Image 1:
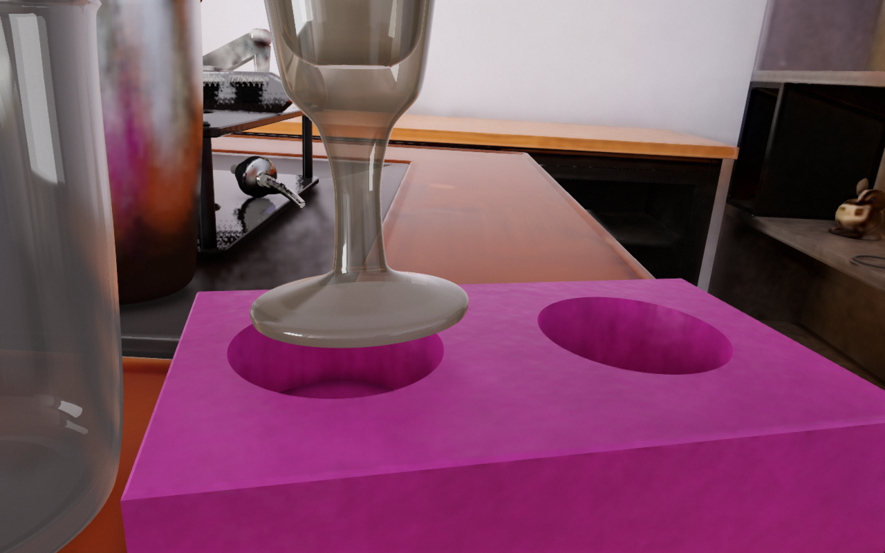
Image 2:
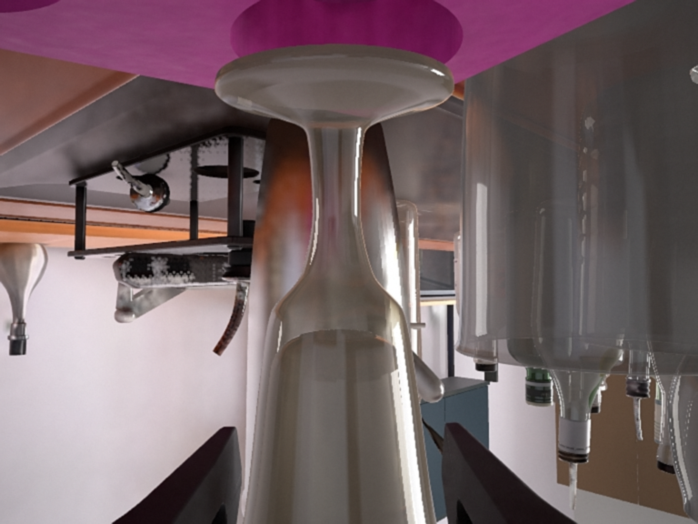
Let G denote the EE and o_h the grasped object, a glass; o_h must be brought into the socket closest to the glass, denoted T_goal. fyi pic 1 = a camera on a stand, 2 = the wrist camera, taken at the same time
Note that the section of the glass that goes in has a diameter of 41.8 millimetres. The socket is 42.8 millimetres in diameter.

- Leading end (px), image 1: [361, 309]
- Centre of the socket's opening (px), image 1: [338, 344]
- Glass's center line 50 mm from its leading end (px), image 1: [347, 36]
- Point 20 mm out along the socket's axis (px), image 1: [339, 250]
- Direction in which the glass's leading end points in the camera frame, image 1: [0.02, 0.97, 0.26]
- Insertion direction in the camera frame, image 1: [-0.06, 0.95, 0.32]
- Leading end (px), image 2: [334, 83]
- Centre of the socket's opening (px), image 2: [346, 47]
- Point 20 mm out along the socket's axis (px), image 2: [347, 152]
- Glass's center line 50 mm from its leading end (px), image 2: [338, 361]
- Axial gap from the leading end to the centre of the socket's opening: 9 mm
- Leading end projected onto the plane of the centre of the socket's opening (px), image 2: [334, 35]
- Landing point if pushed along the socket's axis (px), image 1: [361, 349]
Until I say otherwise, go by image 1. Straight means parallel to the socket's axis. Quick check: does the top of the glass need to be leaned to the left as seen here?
No.
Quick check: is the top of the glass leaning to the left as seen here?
Yes.
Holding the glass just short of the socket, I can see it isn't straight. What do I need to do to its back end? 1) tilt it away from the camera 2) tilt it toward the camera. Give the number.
2
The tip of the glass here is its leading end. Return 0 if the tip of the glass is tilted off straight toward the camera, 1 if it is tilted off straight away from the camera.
0
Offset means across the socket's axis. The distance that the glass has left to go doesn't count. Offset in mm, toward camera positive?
2 mm
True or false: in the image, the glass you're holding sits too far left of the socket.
False
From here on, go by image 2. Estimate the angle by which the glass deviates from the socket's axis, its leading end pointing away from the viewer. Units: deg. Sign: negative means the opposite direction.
-6
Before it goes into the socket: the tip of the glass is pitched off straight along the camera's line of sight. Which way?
Toward the lens
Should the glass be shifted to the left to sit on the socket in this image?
No
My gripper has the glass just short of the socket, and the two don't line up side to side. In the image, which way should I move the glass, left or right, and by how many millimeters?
Right, 2 mm
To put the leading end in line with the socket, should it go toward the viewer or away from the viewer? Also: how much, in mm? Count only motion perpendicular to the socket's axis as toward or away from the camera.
Away, 5 mm
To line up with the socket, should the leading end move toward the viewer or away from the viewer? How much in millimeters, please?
Away, 5 mm
